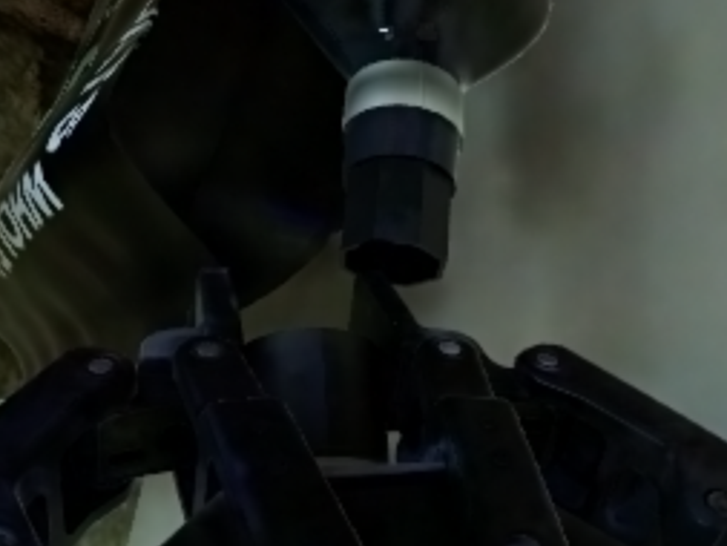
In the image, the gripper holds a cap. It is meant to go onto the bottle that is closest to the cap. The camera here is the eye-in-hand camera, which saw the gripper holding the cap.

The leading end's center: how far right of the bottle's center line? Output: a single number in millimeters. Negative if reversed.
-16.8

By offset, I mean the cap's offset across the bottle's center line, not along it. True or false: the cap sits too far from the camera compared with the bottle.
False

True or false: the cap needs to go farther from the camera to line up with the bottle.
True

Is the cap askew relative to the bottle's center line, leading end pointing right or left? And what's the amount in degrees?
left, 12°

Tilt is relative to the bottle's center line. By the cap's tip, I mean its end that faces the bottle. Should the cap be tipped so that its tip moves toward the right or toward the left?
Its tip should move toward the right.

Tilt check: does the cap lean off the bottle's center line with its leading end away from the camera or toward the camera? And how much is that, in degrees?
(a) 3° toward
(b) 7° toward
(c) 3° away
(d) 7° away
d

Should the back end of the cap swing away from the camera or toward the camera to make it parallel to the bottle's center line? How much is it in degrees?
away, 7°
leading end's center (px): [304, 360]
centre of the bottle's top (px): [392, 264]
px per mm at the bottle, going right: 4.2
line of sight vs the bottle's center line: 65°
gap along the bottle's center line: 27.2 mm
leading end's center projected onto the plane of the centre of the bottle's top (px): [321, 246]
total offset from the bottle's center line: 17.8 mm
